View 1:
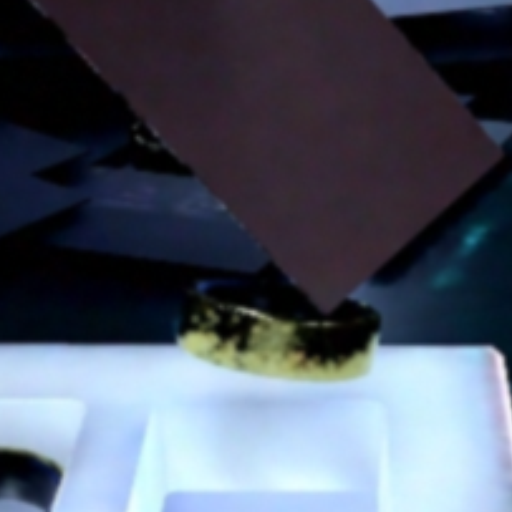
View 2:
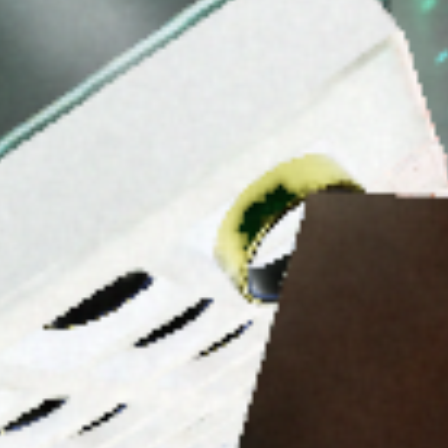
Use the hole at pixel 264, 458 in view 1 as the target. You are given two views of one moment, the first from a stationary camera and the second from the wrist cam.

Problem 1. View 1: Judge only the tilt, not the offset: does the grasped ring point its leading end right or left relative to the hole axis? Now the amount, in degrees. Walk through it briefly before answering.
Leading end at (274, 357)
10 mm back along its center line: (287, 275)
If it were straight, that would be at (273, 280)
The difference has a component of 14.5 px right
At about 8.61 px/mm, that's 14.5 / 8.61 = 1.7 mm
Its back end leans asin(1.7 / 10) = 10° that way, so its leading end points left
Answer: Left, 10 degrees
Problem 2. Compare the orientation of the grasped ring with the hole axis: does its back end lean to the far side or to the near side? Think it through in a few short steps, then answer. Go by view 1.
If it were straight, the grasped ring would be seen about 63° from end-on
It's seen about 78° from end-on
Its back end leans 78 - 63 = 15° to the far side, so its leading end points to the near side
Answer: Far side
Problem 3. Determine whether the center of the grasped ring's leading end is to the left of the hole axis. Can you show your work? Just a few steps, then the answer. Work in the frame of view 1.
Leading end at (274, 357), hole at (264, 458)
Gap along the axis ≈ 5.9 mm
Pushed straight in, it lands at (275, 401)
Its miss has a component of 13.1 px right
Scale that way ≈ 8.63 px/mm
Offset = 13.1 / 8.63 = 1.5 mm
Answer: No
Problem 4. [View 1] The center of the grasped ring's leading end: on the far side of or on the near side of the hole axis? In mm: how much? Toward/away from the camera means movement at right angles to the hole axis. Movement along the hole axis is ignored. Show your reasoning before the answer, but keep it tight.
View 1: leading end at (274, 357), hole at (264, 458)
View 2: leading end at (279, 215), hole at (275, 205)
Let g be the gap along the axis, d the offset away from view 1's camera, and s the offset to the right in view 1
s ≈ 1.5 mm
In view 1 it looks 11.9 mm out along the axis: 0.86 g + 0.5 d = 11.9
In view 2 it looks 1.5 mm out along the axis: 0.95 g - 0.3 d - 0.04 s = 1.5
Solving: g = 5.9 mm, d = 13.6 mm
Answer: Far side, 13.6 mm
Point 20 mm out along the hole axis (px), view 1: (259, 296)
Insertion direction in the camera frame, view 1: [-0.01, 0.89, 0.45]
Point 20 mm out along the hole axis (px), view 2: (344, 308)
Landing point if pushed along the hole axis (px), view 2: (258, 183)
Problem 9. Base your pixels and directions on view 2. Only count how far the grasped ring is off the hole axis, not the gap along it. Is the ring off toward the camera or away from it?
toward
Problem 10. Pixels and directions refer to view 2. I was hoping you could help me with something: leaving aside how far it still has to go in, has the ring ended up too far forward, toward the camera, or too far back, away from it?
forward
